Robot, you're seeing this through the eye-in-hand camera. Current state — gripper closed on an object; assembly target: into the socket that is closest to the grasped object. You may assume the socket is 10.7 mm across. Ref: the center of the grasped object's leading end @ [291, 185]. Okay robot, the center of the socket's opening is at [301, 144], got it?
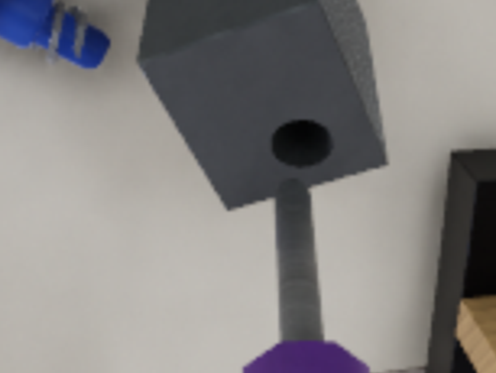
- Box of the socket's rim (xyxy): [270, 119, 332, 167]
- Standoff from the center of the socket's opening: 10 mm
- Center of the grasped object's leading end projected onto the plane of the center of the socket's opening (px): [290, 144]
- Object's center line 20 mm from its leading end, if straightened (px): [294, 279]
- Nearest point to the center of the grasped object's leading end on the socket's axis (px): [303, 185]

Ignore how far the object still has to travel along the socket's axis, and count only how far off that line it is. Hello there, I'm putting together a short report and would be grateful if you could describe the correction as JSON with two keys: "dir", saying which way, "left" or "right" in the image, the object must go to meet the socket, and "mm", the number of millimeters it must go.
{"dir": "right", "mm": 2}

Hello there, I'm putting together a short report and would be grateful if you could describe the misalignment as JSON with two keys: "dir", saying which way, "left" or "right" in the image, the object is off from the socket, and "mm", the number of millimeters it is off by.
{"dir": "left", "mm": 2}

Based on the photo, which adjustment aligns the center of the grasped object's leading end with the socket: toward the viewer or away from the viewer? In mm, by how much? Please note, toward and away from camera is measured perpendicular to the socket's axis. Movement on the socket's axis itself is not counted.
0 mm

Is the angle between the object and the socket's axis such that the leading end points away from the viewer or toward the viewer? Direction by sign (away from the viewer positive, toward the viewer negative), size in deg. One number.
6.5

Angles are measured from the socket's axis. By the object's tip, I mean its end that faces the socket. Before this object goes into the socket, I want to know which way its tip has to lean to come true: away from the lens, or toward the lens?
Toward the lens

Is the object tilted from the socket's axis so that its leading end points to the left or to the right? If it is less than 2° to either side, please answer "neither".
neither

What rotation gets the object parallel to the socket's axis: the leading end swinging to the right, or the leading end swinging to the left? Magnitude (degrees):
1.4° right
